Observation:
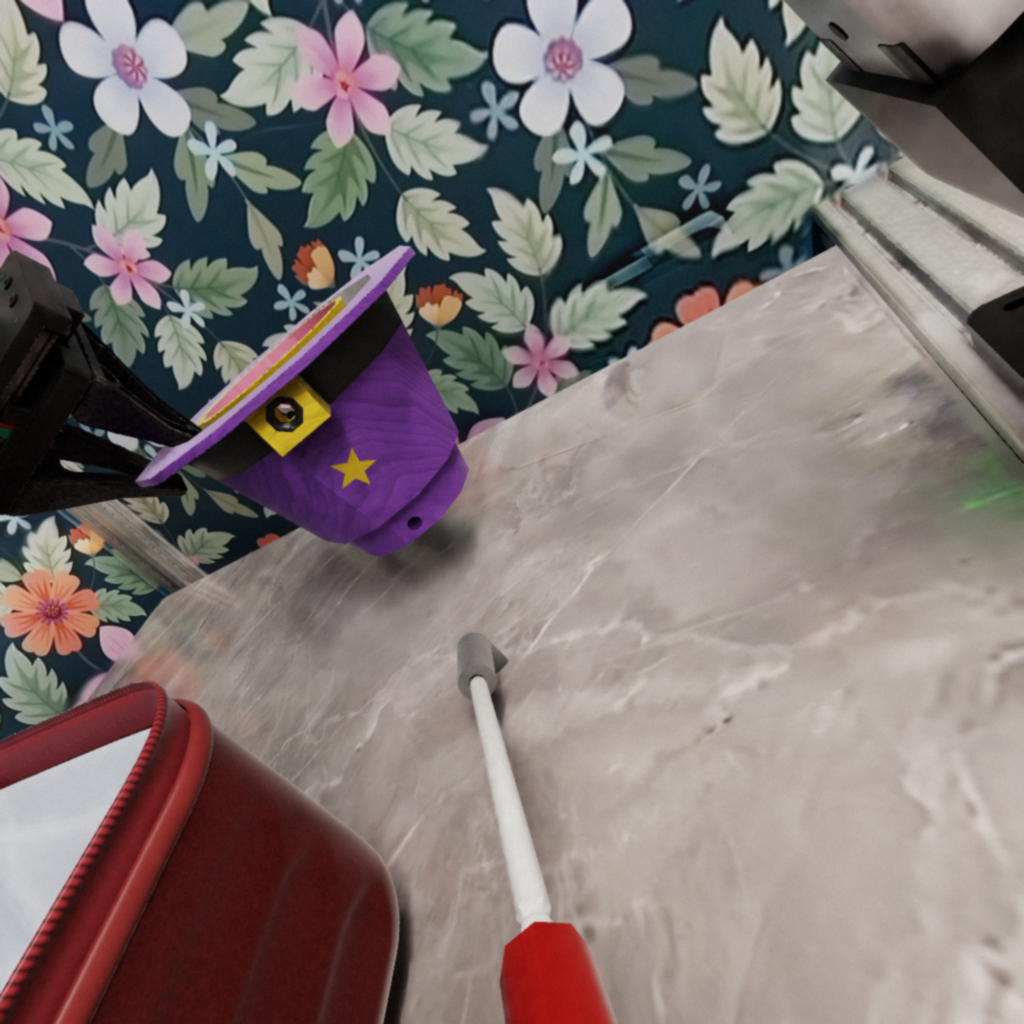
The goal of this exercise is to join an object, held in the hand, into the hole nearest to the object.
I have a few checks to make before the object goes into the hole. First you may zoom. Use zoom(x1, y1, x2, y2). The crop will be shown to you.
zoom(440, 640, 540, 740)
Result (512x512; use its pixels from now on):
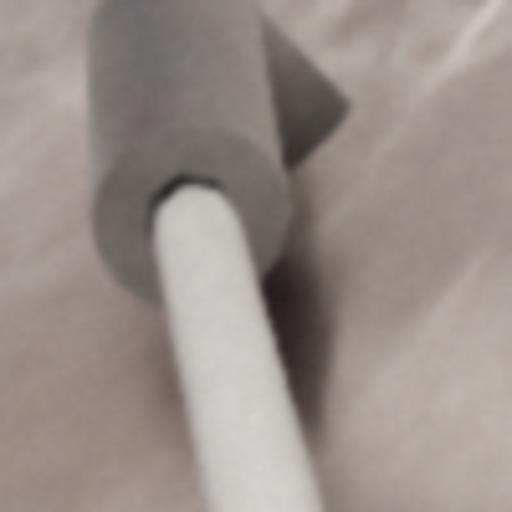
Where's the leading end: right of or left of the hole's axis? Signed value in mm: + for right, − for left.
0.0
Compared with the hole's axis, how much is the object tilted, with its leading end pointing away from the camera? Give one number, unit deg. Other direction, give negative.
7
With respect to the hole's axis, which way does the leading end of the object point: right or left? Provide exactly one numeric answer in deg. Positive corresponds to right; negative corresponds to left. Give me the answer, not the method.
-3
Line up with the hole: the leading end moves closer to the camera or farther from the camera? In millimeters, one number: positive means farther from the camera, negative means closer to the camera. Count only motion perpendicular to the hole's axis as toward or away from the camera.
2.6
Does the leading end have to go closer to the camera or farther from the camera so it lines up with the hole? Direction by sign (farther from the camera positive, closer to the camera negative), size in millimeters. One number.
2.6
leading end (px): x=188, y=197
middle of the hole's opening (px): x=190, y=218
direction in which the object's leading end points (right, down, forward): [-0.13, -0.04, 0.99]
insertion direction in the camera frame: [-0.09, -0.16, 0.98]
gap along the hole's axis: 2.0 mm
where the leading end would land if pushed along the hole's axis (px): x=187, y=186
